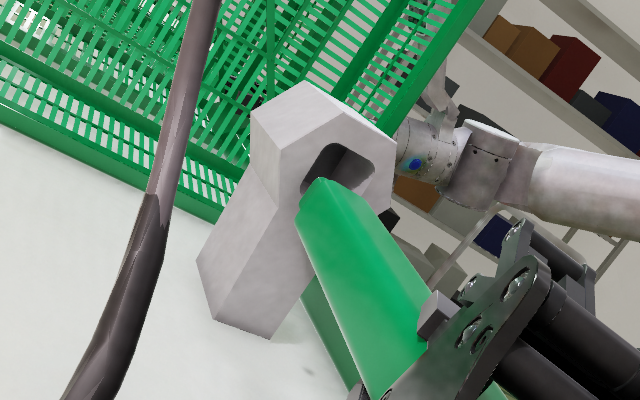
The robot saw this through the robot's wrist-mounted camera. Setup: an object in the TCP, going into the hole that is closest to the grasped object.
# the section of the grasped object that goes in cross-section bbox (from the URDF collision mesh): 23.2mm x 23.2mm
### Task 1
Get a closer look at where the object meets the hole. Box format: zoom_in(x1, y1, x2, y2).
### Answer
zoom_in(240, 70, 480, 310)
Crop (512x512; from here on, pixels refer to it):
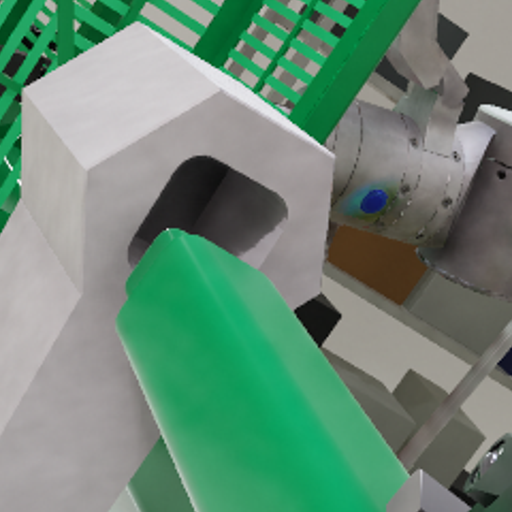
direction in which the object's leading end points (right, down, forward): [-0.23, -0.41, 0.88]
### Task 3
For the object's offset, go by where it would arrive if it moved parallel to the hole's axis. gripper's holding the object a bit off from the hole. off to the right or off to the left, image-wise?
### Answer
to the left
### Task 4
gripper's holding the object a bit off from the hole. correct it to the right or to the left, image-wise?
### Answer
to the right
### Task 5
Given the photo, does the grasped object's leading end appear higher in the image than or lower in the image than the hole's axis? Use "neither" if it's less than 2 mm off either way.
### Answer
lower
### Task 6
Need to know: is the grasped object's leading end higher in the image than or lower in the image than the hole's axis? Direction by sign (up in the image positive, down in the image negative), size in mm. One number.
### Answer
-4.9
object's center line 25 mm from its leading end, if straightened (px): (222, 334)
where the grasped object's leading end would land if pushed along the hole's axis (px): (167, 264)
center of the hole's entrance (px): (208, 234)
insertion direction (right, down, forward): [-0.30, -0.39, 0.87]
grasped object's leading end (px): (176, 276)
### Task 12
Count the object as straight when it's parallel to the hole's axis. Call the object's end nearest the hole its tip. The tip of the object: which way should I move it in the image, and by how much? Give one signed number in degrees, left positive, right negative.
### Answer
4.6°
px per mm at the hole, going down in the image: 4.9
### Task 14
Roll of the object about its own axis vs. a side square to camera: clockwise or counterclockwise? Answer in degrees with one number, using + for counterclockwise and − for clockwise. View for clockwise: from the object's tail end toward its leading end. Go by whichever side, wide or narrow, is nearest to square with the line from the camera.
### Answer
+27.4
